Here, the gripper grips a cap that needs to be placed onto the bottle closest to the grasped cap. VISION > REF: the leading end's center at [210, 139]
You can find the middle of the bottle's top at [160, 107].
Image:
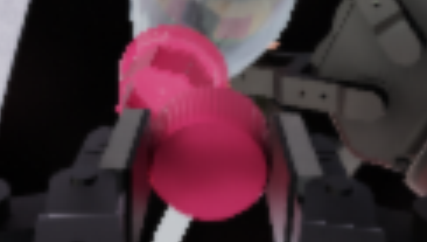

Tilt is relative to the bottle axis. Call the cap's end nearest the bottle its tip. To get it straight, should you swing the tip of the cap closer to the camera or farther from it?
closer
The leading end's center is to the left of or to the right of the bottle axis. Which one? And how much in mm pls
Right, 15 mm
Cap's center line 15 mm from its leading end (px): [209, 170]
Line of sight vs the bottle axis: 35°
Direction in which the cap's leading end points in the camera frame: [0.04, -0.43, 0.90]
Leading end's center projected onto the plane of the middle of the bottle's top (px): [214, 124]
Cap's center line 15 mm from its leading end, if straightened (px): [200, 175]
